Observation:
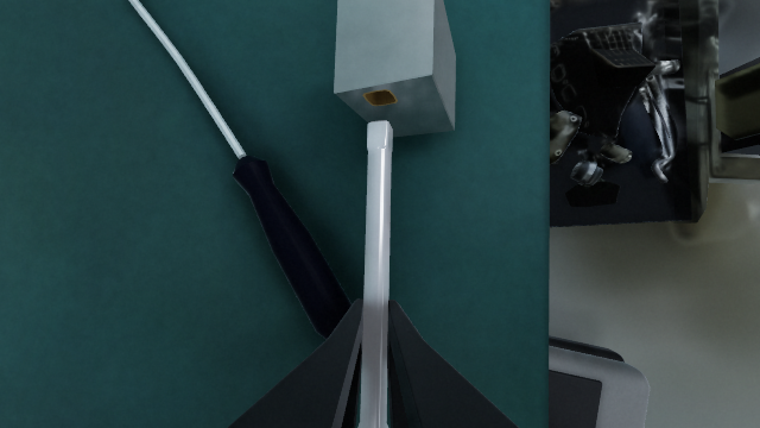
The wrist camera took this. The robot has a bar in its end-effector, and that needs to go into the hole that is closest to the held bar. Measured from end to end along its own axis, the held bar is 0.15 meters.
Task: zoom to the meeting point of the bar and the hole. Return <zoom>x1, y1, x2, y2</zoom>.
<zoom>320, 60, 480, 220</zoom>
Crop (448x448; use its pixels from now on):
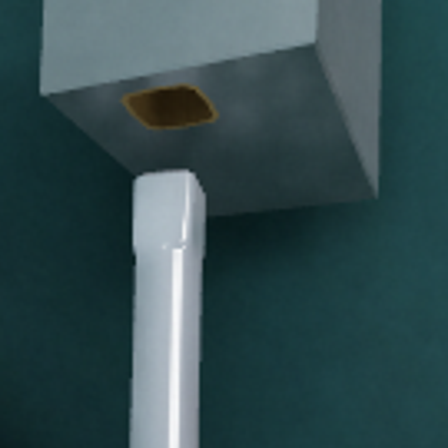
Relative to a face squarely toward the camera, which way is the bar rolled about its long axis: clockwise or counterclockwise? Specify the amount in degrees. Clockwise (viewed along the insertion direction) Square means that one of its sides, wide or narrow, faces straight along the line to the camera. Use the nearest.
counterclockwise, 16 degrees
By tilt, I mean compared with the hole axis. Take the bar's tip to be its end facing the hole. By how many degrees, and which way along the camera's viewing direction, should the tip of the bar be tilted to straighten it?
4° toward the camera
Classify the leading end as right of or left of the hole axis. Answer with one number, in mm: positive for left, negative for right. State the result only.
-0.3
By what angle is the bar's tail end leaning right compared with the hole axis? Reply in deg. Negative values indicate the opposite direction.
0
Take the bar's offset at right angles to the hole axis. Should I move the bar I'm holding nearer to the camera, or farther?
I should move it nearer.
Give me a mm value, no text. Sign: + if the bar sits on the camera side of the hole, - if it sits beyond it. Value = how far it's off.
-8.2
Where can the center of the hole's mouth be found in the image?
(170, 108)
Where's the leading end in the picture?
(170, 181)
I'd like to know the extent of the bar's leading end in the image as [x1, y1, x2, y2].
[132, 164, 206, 197]
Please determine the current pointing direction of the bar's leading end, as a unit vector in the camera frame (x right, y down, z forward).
[0.02, -0.99, 0.13]
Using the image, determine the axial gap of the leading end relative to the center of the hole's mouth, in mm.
7.6 mm
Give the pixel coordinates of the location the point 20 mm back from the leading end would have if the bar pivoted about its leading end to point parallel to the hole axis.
(166, 309)
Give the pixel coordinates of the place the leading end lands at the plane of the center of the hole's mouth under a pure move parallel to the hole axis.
(172, 133)
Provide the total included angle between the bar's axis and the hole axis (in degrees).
4 degrees
